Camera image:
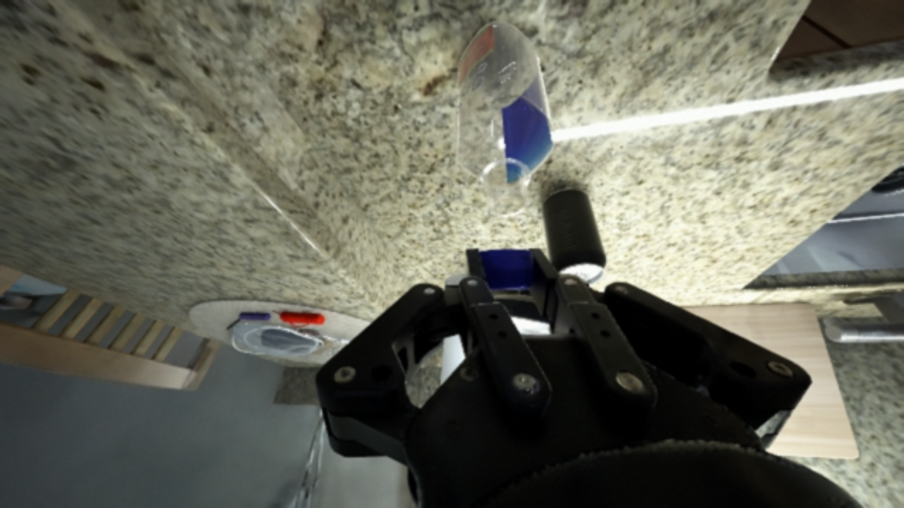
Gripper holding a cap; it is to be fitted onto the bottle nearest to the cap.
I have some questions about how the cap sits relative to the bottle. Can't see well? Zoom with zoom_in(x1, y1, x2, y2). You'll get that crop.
zoom_in(390, 160, 560, 330)
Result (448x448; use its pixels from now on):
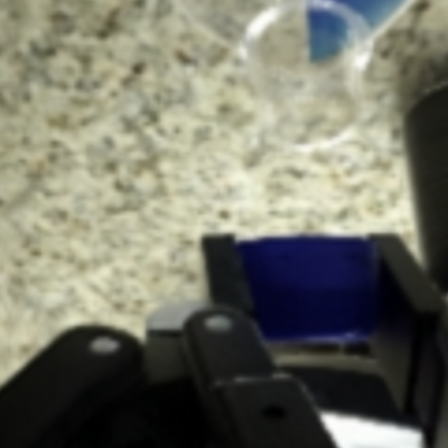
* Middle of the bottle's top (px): [309, 114]
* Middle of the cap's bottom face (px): [302, 244]
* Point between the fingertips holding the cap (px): [293, 273]
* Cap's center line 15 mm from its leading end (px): [303, 316]
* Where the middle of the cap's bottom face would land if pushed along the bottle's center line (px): [294, 110]
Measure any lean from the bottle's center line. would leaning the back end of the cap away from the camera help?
no
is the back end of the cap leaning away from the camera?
yes
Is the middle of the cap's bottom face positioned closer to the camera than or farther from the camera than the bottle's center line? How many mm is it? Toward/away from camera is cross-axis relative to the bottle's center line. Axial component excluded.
Closer, 1.6 mm
